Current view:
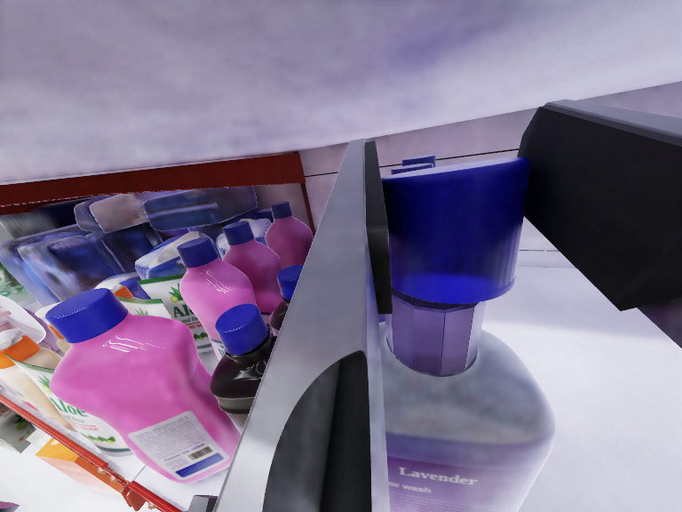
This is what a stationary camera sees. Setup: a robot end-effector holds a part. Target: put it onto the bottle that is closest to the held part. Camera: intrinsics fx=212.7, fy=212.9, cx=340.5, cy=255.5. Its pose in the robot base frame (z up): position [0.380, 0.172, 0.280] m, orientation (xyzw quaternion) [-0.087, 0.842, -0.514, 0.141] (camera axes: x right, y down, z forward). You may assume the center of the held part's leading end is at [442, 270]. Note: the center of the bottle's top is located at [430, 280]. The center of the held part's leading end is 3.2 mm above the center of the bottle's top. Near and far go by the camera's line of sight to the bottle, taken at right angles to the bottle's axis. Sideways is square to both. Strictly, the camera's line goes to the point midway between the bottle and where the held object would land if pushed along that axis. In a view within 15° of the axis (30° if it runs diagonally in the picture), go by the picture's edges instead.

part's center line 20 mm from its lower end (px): [443, 213]
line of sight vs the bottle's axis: 57°
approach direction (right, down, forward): [0.15, 0.89, 0.43]
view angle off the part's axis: 64°
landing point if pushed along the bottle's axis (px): [441, 278]

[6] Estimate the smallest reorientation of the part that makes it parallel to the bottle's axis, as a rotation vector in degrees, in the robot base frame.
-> [-5, -2, 0]

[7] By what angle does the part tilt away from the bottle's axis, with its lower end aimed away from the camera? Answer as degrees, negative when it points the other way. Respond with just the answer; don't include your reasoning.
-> -4

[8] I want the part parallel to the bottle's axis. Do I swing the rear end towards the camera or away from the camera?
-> towards

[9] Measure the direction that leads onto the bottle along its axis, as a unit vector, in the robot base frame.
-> [0.00, 0.00, -1.00]

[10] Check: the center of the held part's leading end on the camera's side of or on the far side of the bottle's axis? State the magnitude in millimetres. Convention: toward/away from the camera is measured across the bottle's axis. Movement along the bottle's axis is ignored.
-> 2 mm to the far side

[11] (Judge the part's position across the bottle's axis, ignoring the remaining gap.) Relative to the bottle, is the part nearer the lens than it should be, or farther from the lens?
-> Farther

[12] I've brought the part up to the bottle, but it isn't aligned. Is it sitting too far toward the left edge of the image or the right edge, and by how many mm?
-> The right edge, 3 mm

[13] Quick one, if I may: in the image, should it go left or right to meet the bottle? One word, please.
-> left

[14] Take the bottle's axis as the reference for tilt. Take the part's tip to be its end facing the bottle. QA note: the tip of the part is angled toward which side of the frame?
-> Right

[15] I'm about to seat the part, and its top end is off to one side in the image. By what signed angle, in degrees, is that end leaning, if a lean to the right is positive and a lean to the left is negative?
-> -2°

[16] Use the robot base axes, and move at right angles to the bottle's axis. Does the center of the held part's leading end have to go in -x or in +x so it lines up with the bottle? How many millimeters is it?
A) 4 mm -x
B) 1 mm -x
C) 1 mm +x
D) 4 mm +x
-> D

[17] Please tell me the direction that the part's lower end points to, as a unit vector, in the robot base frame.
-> [-0.03, 0.08, -1.00]
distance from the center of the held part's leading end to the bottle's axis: 4 mm
